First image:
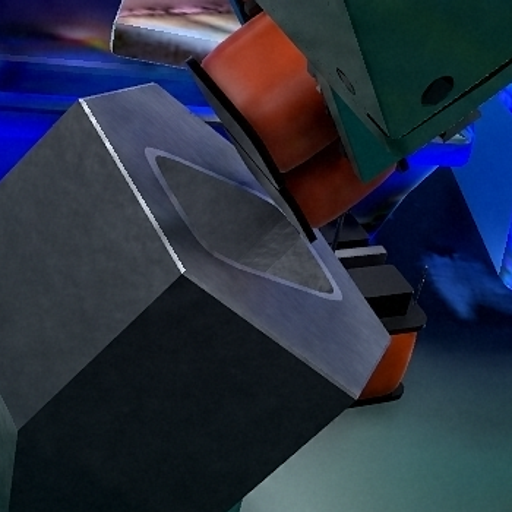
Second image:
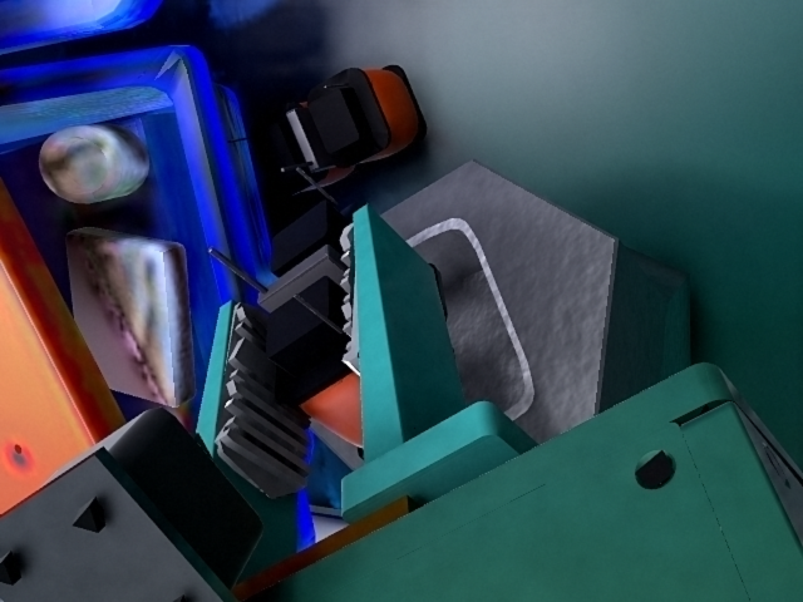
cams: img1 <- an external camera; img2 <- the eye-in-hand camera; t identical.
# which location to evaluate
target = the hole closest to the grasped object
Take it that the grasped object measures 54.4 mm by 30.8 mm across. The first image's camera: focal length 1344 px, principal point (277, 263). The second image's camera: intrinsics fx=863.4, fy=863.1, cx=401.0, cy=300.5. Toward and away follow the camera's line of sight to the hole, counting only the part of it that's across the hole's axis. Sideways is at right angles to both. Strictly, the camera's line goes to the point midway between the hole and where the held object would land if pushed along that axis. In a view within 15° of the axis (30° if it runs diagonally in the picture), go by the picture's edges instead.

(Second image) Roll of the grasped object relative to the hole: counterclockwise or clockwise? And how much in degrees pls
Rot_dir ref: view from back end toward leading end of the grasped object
0°

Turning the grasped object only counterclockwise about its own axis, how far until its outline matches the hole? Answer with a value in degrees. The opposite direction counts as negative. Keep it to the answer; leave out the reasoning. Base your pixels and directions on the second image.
0

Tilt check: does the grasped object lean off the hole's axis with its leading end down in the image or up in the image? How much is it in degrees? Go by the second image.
8° down

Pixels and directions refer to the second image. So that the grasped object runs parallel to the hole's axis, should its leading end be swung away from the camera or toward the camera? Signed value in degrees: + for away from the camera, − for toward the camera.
20

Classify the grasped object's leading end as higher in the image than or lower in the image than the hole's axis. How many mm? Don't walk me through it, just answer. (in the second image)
11.3 mm lower
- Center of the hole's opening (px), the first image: (248, 227)
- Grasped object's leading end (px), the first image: (250, 157)
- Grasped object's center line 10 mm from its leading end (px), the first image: (285, 130)
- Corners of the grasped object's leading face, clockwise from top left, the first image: (178, 53), (250, 139), (314, 250), (249, 171)
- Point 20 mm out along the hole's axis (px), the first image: (309, 168)
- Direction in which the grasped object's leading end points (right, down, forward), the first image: [-0.80, 0.60, -0.04]
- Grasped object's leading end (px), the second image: (403, 359)
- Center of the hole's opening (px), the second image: (443, 331)
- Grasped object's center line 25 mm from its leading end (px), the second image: (336, 305)
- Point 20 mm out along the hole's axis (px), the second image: (406, 307)
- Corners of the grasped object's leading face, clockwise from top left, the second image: (355, 315), (438, 260), (464, 414), (363, 471)
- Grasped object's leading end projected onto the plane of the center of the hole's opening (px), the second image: (426, 371)
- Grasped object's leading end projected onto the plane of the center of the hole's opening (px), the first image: (212, 193)

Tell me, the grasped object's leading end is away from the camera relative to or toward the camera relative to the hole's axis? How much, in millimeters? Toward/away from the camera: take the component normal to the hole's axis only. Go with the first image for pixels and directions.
2.2 mm toward

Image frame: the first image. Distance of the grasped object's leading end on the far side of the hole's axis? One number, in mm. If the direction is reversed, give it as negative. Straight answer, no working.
-2.2
